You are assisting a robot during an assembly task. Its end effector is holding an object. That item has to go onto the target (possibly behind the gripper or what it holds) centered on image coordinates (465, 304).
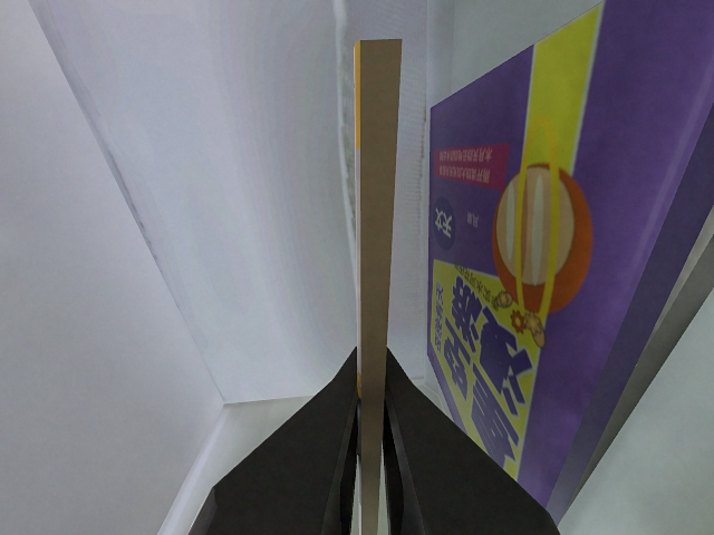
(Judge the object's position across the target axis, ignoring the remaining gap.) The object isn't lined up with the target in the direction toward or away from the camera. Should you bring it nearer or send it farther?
Nearer
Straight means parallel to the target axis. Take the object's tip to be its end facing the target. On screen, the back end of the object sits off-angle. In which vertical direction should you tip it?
Down
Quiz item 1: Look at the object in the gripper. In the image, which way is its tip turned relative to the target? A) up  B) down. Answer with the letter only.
B
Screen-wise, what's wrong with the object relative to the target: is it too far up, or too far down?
It's too far down on the screen.
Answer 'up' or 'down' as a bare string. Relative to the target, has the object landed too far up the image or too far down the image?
down
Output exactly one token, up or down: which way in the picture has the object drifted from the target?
down
